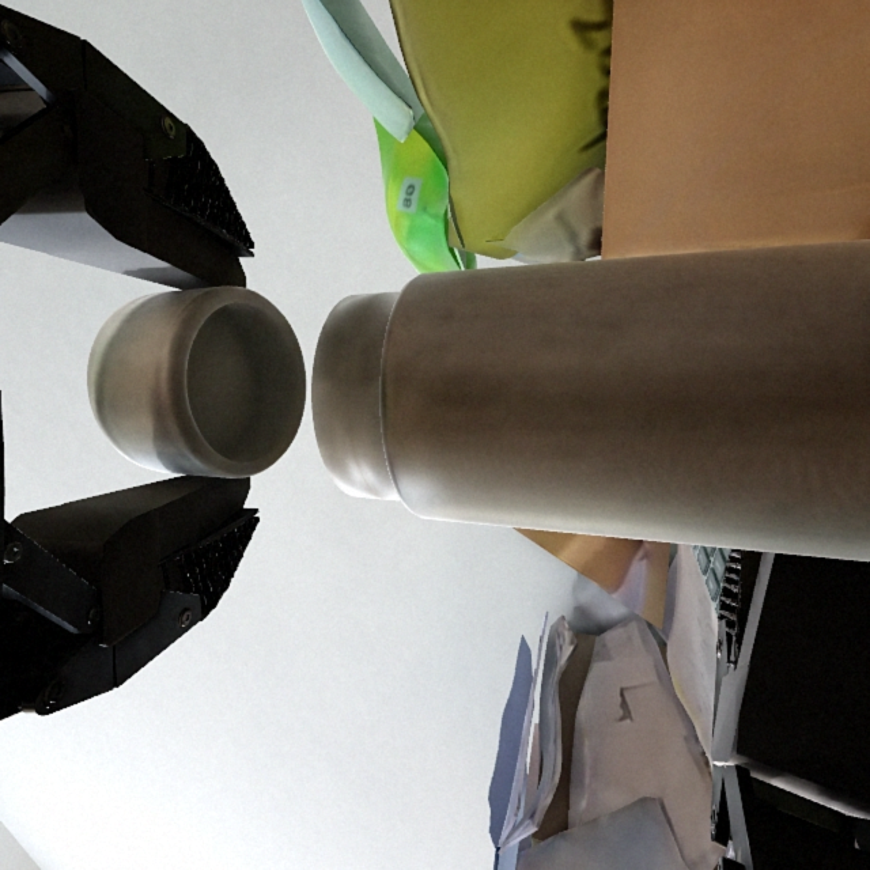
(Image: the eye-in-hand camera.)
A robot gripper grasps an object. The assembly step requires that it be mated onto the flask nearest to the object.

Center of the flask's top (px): x=364, y=397
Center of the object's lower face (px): x=252, y=383
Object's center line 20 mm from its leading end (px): x=205, y=383
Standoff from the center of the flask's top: 47 mm
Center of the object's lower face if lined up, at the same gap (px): x=224, y=396
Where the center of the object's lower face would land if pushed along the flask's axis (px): x=384, y=383
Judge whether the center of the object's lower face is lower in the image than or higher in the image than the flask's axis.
Higher
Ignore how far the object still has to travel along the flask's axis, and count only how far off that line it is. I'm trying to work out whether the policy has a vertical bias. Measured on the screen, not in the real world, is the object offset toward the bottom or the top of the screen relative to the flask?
Top
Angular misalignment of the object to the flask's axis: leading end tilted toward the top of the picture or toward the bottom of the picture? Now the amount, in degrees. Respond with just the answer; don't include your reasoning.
1 degree down
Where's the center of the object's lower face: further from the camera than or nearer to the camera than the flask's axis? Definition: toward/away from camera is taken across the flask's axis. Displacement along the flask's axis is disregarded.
Further
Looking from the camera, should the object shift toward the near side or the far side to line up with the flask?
Near side
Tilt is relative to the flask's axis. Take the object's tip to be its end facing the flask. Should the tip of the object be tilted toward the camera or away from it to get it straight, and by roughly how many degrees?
Away from the camera, 2°
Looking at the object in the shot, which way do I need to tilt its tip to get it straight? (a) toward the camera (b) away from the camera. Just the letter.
b
